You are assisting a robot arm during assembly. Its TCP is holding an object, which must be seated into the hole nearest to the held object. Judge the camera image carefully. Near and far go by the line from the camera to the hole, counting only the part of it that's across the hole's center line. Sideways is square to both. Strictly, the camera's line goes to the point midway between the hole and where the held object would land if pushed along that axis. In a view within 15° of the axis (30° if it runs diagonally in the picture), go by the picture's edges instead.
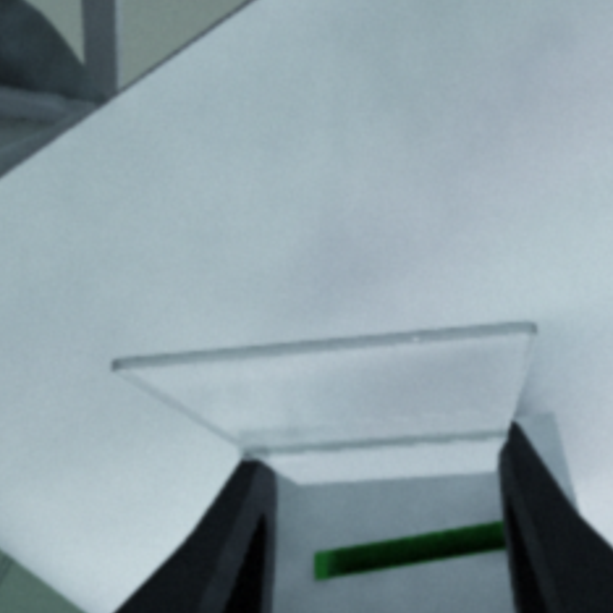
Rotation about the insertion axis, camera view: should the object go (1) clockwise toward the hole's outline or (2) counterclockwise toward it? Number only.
2
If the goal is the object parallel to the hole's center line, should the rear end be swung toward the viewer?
no
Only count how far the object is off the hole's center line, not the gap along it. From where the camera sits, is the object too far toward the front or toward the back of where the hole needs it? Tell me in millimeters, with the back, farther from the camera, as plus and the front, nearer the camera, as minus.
+10.9 mm
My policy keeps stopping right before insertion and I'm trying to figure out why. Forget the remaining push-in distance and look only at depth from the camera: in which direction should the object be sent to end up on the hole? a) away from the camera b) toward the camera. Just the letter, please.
b
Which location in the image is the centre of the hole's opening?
(424, 548)
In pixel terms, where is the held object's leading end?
(395, 475)
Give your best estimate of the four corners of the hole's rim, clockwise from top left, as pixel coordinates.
(326, 552), (524, 518), (530, 544), (327, 577)
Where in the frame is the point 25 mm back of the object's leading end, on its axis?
(385, 460)
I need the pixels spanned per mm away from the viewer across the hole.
3.4
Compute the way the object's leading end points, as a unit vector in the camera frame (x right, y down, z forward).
[0.15, 0.19, 0.97]
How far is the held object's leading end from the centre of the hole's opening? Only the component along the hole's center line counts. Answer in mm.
25.0 mm
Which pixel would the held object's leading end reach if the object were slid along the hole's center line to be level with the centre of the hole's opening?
(413, 514)
